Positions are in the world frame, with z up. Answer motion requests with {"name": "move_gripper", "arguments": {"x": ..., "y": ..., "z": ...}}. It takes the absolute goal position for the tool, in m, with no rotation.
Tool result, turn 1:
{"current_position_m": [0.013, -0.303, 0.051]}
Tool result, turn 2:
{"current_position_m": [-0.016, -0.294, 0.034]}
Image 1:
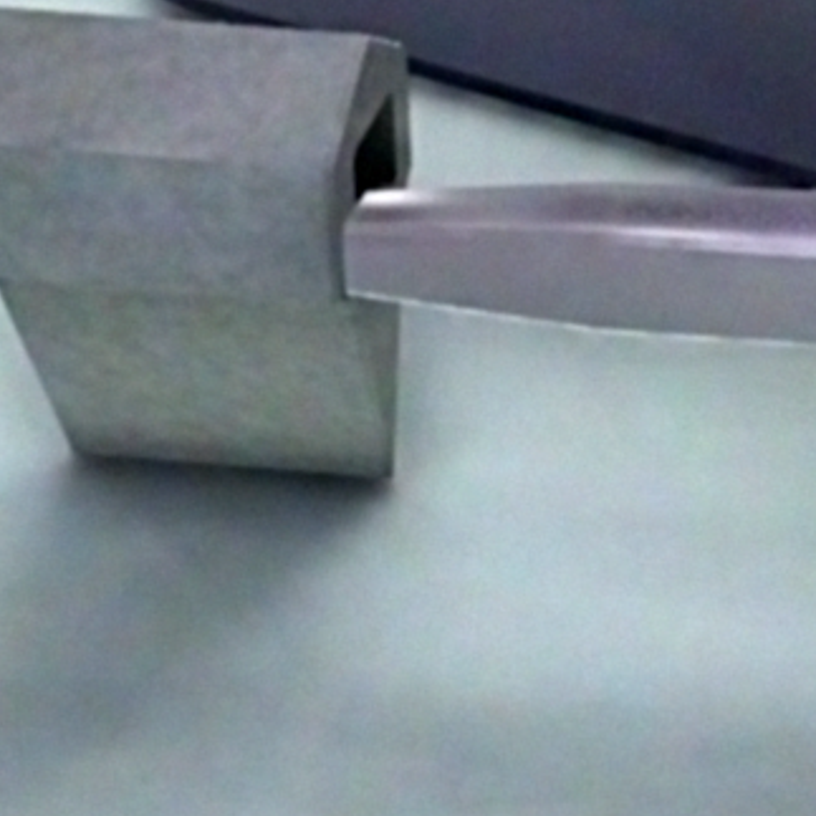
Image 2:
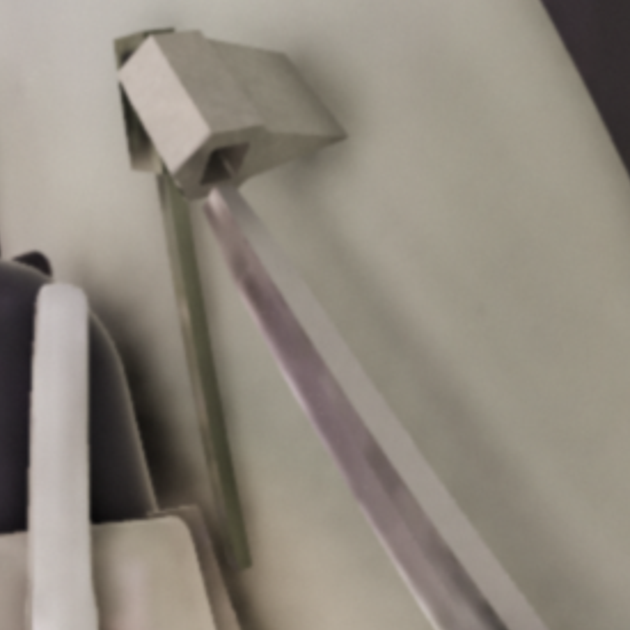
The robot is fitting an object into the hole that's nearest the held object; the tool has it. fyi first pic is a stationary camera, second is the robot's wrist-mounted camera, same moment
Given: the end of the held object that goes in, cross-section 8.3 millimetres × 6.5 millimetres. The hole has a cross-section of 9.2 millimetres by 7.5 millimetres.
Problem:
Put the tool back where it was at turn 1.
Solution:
{"name": "move_gripper", "arguments": {"x": 0.013, "y": -0.303, "z": 0.051}}
